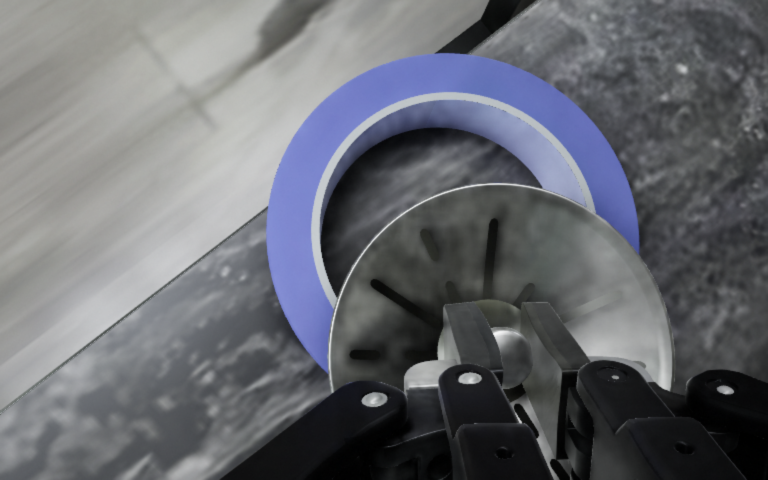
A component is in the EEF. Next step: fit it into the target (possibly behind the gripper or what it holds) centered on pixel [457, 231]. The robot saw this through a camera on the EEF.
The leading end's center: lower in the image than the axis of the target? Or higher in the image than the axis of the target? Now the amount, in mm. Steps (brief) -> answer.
Leading end at (489, 351), target at (457, 231)
Gap along the axis ≈ 3.1 mm
Pushed straight in, it lands at (486, 351)
Its miss has a component of 120.2 px toward the bottom of the picture
Scale that way ≈ 3.65 px/mm
Offset = 120.2 / 3.65 = 32.9 mm
Final answer: Lower, 32.9 mm
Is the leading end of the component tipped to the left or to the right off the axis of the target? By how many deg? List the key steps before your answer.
Leading end at (489, 351)
20 mm back along its center line: (506, 354)
If it were straight, that would be at (510, 352)
The difference has a component of 3.3 px to the left
At about 4.14 px/mm, that's 3.3 / 4.14 = 0.8 mm
Its back end leans asin(0.8 / 20) = 2° that way, so its leading end points to the right
Final answer: Right, 2 deg
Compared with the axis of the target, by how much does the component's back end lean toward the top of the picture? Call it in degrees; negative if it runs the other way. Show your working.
Leading end at (489, 351)
20 mm back along its center line: (506, 354)
If it were straight, that would be at (510, 352)
The difference has a component of 1.9 px toward the bottom of the picture
At about 4.29 px/mm, that's 1.9 / 4.29 = 0.4 mm
Its back end leans asin(0.4 / 20) = 1° that way, so its leading end points toward the top of the picture
Final answer: -1
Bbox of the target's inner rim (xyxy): [320, 100, 589, 370]
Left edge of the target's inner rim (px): (318, 228)
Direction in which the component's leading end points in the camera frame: [-0.05, 0.13, 0.99]
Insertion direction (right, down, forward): [-0.09, 0.15, 0.98]
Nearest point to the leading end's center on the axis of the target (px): (459, 229)
